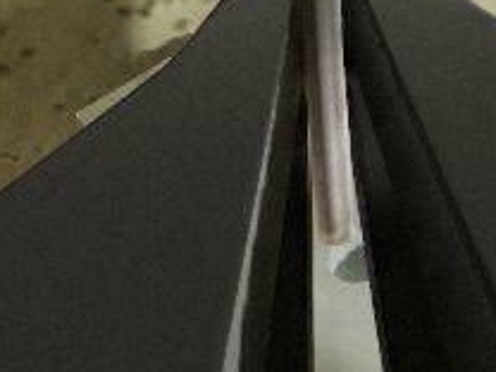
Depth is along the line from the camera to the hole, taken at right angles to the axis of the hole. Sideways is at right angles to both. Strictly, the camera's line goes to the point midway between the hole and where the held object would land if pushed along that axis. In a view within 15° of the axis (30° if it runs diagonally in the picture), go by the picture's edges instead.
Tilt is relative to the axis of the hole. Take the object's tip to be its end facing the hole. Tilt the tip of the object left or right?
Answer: Right
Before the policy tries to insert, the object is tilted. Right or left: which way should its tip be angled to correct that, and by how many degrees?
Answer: Right, 15 degrees
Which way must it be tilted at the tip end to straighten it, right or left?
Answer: right
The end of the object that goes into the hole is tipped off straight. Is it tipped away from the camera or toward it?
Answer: toward
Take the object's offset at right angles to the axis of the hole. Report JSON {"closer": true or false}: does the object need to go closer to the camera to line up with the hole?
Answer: {"closer": false}
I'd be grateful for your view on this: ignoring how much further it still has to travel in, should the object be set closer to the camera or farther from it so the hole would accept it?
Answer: farther
